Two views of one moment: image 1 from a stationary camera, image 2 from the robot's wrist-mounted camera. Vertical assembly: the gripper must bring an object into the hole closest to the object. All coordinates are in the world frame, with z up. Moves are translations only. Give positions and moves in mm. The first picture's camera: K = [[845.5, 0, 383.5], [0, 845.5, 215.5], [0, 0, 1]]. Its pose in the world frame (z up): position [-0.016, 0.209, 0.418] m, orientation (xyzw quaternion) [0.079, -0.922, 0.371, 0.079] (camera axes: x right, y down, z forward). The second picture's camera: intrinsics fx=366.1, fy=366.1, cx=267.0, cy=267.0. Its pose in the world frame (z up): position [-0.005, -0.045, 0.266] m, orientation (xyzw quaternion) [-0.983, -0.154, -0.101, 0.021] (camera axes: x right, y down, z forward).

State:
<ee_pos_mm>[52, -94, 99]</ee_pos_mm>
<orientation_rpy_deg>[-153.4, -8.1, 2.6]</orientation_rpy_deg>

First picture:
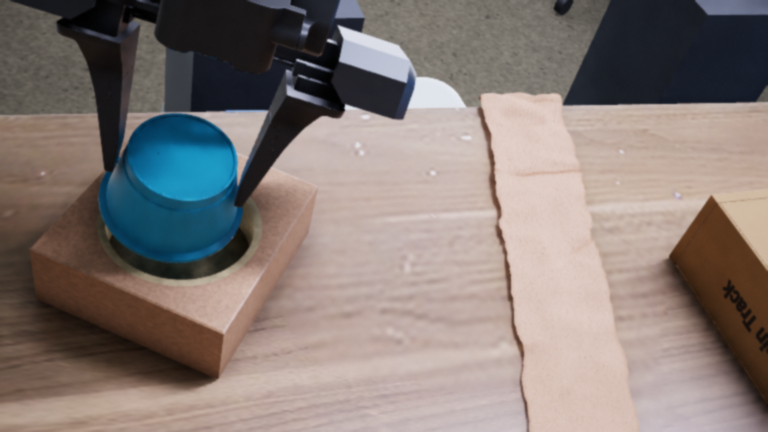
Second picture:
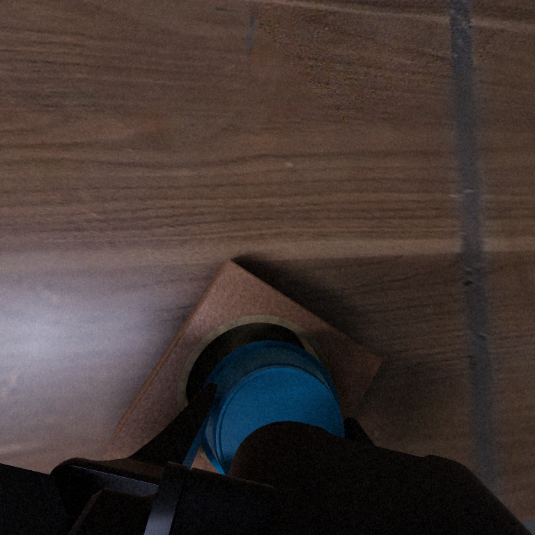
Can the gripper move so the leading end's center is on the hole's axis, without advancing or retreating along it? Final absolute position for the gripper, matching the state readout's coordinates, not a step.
[45, -88, 99]
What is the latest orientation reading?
[-153.4, -8.1, 2.6]
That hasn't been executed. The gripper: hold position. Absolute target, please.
[52, -94, 99]
